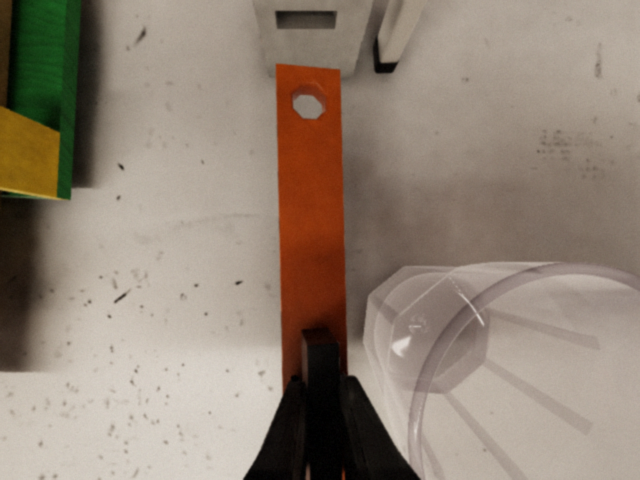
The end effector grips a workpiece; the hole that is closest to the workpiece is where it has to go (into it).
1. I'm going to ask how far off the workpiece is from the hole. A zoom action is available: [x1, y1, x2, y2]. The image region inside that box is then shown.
[140, 0, 520, 380]
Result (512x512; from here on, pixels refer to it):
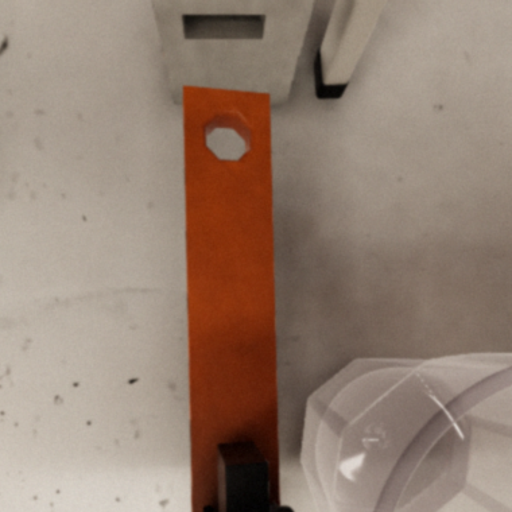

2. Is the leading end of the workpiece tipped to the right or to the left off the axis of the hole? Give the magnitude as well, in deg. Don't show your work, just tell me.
right, 1°

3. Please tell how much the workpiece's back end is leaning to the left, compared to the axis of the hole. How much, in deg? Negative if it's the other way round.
1

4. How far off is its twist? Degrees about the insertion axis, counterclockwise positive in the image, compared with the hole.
-7

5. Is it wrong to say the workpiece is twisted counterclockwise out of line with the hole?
Yes

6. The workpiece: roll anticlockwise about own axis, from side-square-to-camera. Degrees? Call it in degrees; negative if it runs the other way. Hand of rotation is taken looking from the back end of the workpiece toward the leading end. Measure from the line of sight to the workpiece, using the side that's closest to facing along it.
-8

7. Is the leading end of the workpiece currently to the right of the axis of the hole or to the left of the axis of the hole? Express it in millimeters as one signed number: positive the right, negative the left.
-0.3

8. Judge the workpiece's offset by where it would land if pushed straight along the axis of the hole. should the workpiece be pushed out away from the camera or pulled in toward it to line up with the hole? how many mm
pushed out away from the camera, 9.5 mm

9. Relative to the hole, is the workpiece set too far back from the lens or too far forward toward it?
Too far forward toward the lens, 9.5 mm.

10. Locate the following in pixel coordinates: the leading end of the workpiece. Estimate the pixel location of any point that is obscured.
(225, 98)

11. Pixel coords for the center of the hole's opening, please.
(223, 27)

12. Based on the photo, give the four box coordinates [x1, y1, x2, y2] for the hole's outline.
[181, 14, 265, 39]

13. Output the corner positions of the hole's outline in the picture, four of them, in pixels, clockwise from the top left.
(181, 14), (265, 14), (262, 39), (184, 39)

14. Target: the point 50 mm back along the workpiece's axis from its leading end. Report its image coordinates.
(229, 273)

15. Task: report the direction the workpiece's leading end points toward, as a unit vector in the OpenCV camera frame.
[-0.02, -1.00, 0.01]

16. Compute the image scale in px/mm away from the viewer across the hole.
2.7

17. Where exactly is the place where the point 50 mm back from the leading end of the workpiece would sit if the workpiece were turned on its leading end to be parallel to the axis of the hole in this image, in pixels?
(232, 273)

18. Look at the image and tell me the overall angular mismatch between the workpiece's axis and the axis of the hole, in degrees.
1°
